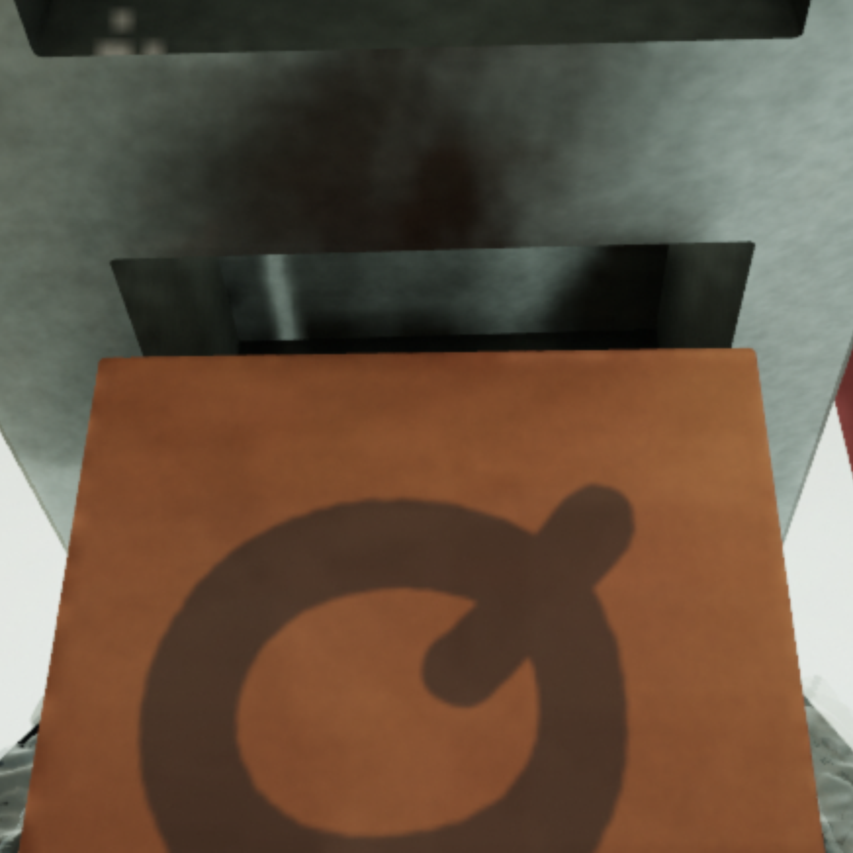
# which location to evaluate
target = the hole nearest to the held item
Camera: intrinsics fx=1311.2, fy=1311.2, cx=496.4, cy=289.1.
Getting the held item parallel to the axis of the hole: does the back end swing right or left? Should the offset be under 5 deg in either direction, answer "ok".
ok
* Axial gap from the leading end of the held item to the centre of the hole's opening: 6.2 mm
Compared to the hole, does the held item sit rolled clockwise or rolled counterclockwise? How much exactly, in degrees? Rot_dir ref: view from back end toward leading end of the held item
Counterclockwise, 1 deg
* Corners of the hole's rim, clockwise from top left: (107, 259), (756, 241), (686, 543), (215, 558)
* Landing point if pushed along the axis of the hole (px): (441, 422)
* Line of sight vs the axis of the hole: 57 deg
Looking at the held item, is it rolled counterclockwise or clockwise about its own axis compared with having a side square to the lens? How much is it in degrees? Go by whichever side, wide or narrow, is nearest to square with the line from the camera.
Counterclockwise, 3 deg
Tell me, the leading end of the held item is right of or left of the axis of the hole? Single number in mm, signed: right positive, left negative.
-0.3
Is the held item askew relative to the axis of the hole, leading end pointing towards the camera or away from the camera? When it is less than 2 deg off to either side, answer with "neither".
Towards
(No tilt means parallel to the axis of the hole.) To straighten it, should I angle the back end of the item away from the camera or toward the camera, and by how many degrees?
Toward the camera, 7 degrees
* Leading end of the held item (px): (442, 479)
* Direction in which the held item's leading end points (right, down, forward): [-0.02, -0.85, 0.53]
